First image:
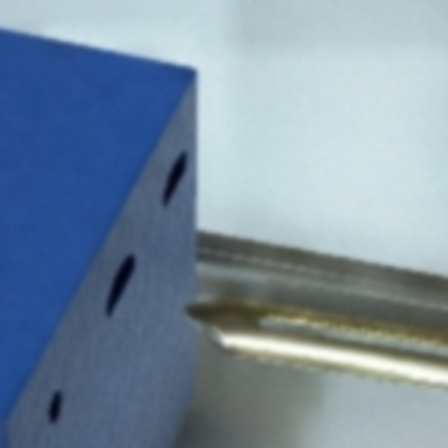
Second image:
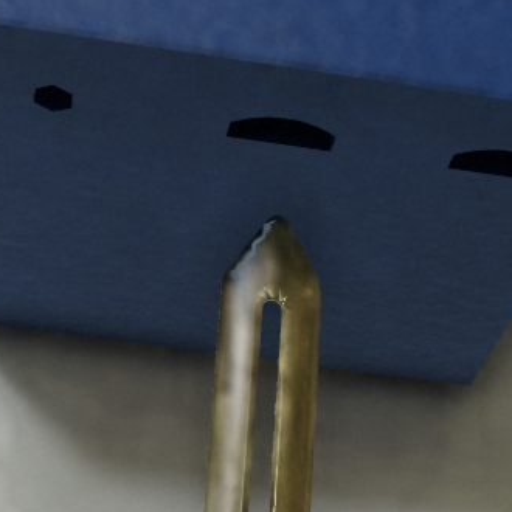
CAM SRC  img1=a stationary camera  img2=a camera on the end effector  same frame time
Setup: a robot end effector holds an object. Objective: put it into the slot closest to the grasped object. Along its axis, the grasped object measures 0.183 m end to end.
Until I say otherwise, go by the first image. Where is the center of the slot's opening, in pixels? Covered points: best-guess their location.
(120, 281)
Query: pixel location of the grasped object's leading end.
(184, 309)
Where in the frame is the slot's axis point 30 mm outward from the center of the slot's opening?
(364, 332)
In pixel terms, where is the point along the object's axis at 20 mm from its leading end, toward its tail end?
(345, 341)
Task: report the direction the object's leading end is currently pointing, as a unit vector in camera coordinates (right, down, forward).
[-0.98, -0.20, 0.03]
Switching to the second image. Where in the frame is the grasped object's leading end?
(278, 216)
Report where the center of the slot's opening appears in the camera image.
(282, 131)
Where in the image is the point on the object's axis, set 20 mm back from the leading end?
(264, 403)
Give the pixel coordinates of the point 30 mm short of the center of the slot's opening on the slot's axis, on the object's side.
(259, 413)
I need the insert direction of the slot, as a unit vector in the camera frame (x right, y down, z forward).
[0.07, -0.95, 0.30]
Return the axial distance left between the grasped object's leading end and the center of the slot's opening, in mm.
7.7
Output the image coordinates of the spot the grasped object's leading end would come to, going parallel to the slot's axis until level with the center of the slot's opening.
(284, 148)
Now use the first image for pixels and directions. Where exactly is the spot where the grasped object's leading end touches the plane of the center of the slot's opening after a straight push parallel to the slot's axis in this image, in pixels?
(122, 296)
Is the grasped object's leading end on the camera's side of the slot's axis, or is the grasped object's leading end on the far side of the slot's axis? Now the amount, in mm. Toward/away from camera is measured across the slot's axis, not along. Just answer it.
2.3 mm to the far side
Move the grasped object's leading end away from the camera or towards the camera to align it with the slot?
towards
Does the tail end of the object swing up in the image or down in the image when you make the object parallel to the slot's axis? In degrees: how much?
0 deg
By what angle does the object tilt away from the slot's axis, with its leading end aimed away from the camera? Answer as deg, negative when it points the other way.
0
